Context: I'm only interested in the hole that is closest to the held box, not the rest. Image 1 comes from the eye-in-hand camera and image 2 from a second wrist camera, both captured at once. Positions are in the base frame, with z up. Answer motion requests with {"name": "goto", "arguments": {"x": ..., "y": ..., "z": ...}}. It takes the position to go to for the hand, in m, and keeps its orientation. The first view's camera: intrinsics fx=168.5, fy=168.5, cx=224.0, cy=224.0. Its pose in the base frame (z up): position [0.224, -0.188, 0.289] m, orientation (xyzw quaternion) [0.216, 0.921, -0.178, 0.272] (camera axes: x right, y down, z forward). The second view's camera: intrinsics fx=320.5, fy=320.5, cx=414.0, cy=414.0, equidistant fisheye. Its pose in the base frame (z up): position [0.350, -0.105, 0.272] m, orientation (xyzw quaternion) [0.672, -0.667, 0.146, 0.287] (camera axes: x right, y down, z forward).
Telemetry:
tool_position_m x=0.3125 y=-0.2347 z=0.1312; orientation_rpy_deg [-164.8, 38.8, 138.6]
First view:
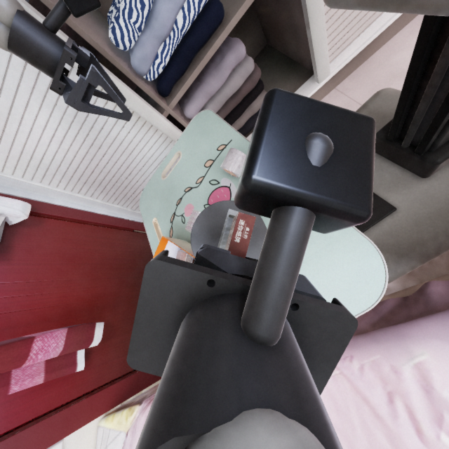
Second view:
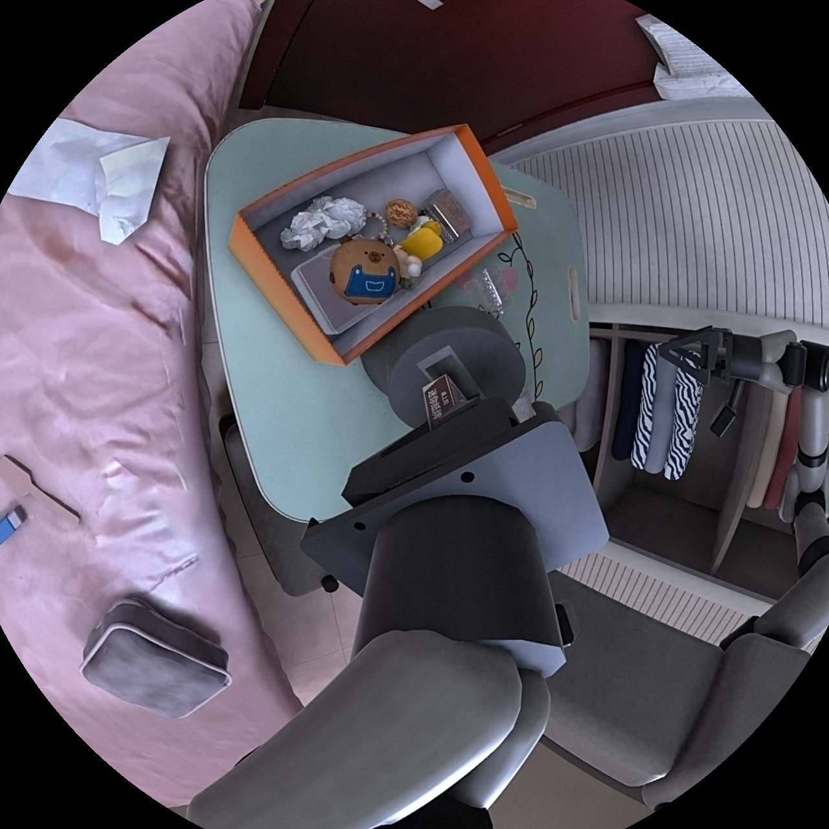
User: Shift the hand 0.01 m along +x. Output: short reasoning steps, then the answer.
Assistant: Now at x=0.3125 y=-0.2347 z=0.1312
Move by x=0.0100 y=0.0000 z=0.0000
x: 0.3125 + 0.0100 = 0.3225
y: -0.2347 + 0.0000 = -0.2347
z: 0.1312 + 0.0000 = 0.1312
Answer: {"name": "goto", "arguments": {"x": 0.3225, "y": -0.2347, "z": 0.1312}}
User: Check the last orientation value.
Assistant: [-164.8, 38.8, 138.6]
